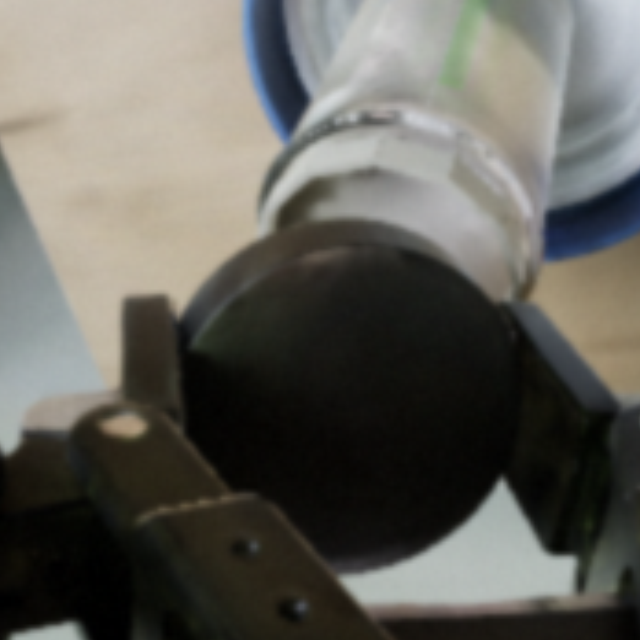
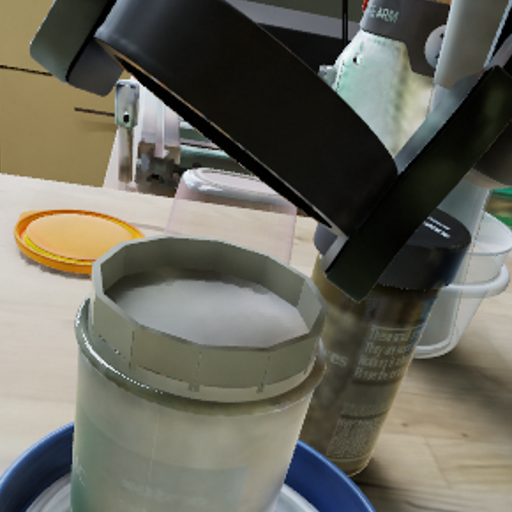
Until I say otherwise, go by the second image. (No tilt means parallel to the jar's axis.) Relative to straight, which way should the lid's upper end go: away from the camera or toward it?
Its upper end should go toward the camera.

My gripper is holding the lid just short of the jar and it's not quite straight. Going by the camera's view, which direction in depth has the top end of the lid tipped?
Away from the camera

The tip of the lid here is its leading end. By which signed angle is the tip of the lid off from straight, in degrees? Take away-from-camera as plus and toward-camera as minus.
-19°

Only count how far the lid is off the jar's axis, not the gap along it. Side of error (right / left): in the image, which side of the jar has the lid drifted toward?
Left

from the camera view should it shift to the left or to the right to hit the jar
to the right

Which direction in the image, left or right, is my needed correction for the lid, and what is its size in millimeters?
Right, 2 mm

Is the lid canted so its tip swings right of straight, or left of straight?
Left
